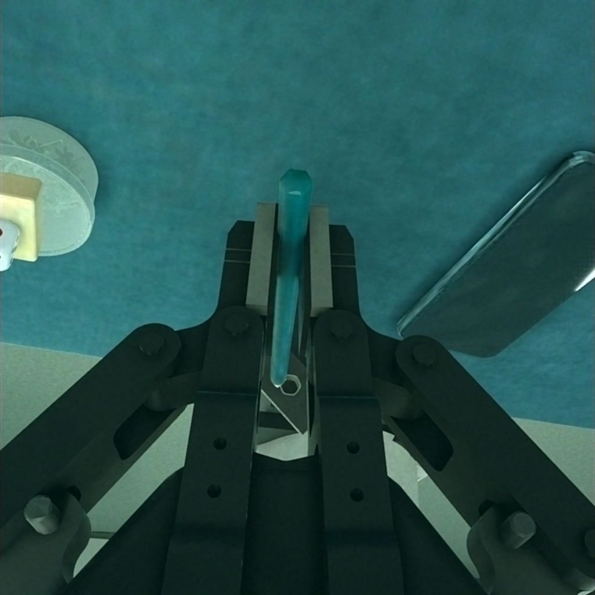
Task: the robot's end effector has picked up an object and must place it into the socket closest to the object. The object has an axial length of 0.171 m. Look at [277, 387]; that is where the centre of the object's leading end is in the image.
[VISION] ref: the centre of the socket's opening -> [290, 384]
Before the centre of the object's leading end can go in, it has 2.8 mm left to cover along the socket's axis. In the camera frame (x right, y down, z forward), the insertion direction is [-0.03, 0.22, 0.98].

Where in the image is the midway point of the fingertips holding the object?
[289, 244]

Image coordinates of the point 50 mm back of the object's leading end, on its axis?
[280, 353]

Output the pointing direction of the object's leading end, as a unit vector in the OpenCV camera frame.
[-0.06, 0.41, 0.91]

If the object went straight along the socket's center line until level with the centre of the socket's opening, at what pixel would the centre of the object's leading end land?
[277, 387]

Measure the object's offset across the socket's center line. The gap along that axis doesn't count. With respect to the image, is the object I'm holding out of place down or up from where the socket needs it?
down

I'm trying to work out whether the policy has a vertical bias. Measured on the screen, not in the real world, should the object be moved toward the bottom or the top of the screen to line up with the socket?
Top

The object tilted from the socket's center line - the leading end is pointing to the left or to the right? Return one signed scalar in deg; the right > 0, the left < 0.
-1

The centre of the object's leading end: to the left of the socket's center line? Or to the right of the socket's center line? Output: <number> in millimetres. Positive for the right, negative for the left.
-6.2

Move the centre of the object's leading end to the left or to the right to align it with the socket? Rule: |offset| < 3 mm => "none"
Right

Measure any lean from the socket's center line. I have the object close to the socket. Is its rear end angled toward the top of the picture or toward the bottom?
Top
